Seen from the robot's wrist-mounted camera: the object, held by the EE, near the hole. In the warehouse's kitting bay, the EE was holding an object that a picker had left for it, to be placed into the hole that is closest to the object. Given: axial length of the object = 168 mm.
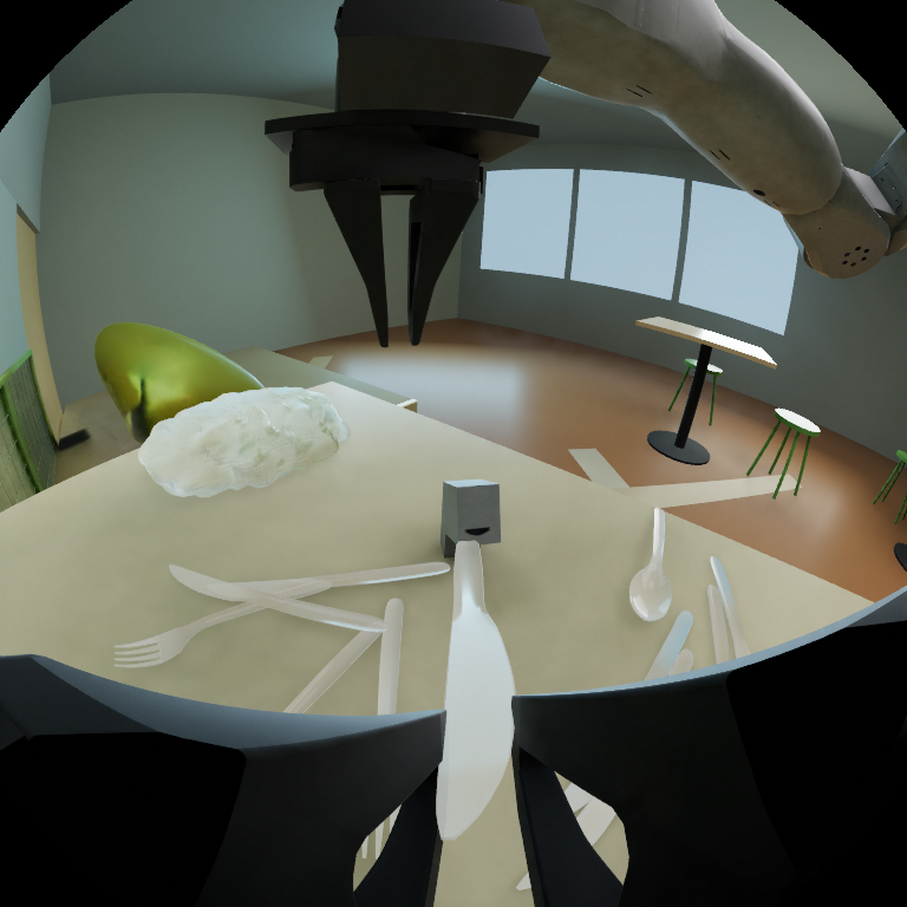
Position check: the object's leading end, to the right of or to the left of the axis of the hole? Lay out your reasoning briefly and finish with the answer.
Leading end at [467, 541], hole at [477, 531]
Gap along the axis ≈ 10.3 mm
Pushed straight in, it lands at [462, 537]
Its miss has a component of 15.3 px to the left
Scale that way ≈ 1.7 px/mm
Offset = 15.3 / 1.7 = 9.0 mm
Final answer: Left
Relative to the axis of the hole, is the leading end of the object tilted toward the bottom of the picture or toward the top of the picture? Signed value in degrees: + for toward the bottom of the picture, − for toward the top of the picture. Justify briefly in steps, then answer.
Leading end at [467, 541]
50 mm back along its center line: [469, 574]
If it were straight, that would be at [499, 569]
The difference has a component of 3.5 px toward the bottom of the picture
At about 2.26 px/mm, that's 3.5 / 2.26 = 1.5 mm
Its back end leans asin(1.5 / 50) = 2° that way, so its leading end points toward the top of the picture
Final answer: -2
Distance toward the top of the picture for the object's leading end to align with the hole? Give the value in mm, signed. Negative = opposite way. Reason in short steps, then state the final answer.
Leading end at [467, 541], hole at [477, 531]
Gap along the axis ≈ 10.3 mm
Pushed straight in, it lands at [462, 537]
Its miss has a component of 4.4 px toward the bottom of the picture
Scale that way ≈ 1.71 px/mm
Offset = 4.4 / 1.71 = 2.6 mm
Final answer: 2.6
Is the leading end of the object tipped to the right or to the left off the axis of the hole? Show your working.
Leading end at [467, 541]
50 mm back along its center line: [469, 574]
If it were straight, that would be at [499, 569]
The difference has a component of 29.3 px to the left
At about 2.3 px/mm, that's 29.3 / 2.3 = 12.7 mm
Its back end leans asin(12.7 / 50) = 15° that way, so its leading end points to the right
Final answer: Right
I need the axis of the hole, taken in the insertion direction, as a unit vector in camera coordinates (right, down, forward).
[-0.23, -0.01, 0.97]
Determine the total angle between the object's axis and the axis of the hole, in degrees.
15
